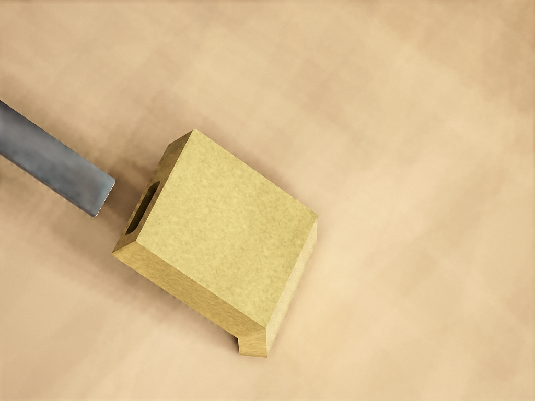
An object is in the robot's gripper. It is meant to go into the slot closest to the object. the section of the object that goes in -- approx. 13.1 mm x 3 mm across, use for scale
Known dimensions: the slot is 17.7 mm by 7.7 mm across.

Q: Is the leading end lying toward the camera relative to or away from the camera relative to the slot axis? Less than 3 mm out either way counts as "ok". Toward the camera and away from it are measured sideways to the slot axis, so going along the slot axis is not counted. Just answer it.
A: away

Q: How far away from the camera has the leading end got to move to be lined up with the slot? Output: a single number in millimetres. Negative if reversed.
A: -9.2

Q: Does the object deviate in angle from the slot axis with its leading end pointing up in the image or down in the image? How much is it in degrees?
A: 0 degrees

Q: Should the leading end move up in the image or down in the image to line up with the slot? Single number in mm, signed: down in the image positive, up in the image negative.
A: -3.9
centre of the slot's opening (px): (142, 207)
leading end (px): (105, 199)
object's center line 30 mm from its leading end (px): (17, 139)
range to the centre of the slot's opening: 45.8 cm
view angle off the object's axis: 77 degrees
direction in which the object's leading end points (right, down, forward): [0.78, 0.55, 0.31]
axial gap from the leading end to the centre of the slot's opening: 8.0 mm
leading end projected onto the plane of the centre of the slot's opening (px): (128, 214)
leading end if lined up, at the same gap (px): (119, 191)
